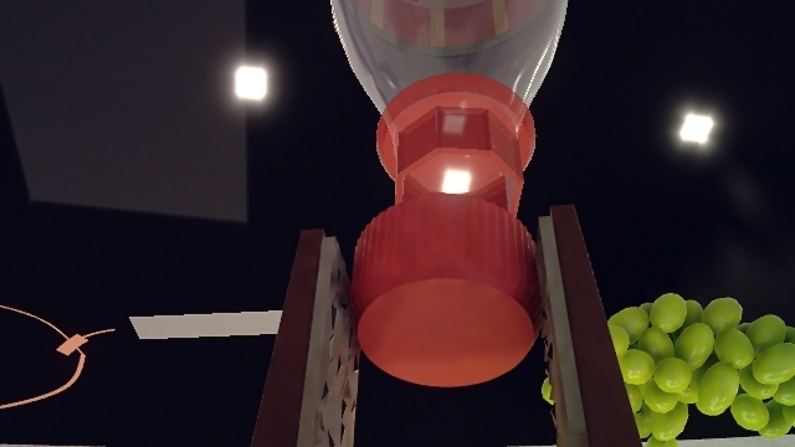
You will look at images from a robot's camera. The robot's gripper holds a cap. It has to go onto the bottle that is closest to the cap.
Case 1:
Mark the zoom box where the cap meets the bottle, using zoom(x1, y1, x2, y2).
zoom(270, 47, 670, 447)
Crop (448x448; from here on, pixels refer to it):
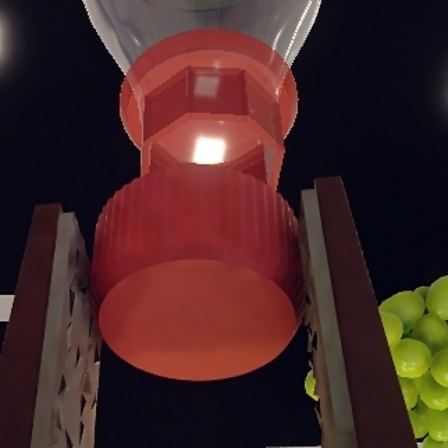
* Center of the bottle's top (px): [210, 167]
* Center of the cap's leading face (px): [196, 238]
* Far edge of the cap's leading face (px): [199, 302]
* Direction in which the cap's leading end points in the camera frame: [0.04, -0.70, 0.71]
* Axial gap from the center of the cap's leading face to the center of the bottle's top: 19 mm
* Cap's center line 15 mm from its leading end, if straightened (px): [198, 318]
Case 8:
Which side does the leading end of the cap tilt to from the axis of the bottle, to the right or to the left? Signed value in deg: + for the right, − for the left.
1
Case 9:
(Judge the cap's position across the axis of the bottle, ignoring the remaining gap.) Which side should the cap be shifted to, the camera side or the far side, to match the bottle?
The far side, 4 mm.
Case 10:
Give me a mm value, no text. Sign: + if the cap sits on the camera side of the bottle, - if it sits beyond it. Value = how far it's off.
4
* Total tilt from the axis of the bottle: 1°
